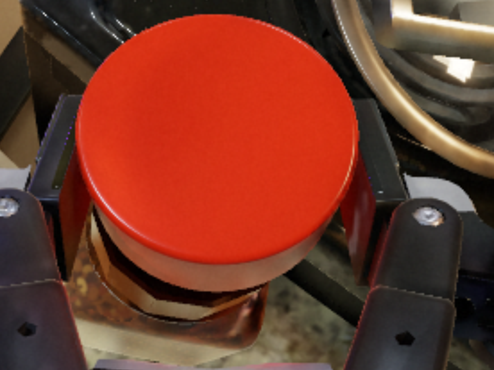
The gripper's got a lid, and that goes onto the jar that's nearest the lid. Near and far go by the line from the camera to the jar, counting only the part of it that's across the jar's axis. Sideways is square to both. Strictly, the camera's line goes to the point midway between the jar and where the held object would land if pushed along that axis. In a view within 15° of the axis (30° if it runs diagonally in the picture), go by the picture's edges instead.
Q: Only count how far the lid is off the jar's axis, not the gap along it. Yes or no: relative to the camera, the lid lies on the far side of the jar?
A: Yes
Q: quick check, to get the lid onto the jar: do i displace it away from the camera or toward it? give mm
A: toward the camera, 5.5 mm
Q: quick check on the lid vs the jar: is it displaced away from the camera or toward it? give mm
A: away from the camera, 5.5 mm
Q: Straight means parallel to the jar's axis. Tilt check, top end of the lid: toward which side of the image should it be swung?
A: Right
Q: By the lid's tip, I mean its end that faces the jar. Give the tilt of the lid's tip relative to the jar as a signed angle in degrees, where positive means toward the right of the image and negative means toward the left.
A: +9°
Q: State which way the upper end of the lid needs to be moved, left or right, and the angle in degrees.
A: Right, 9 degrees
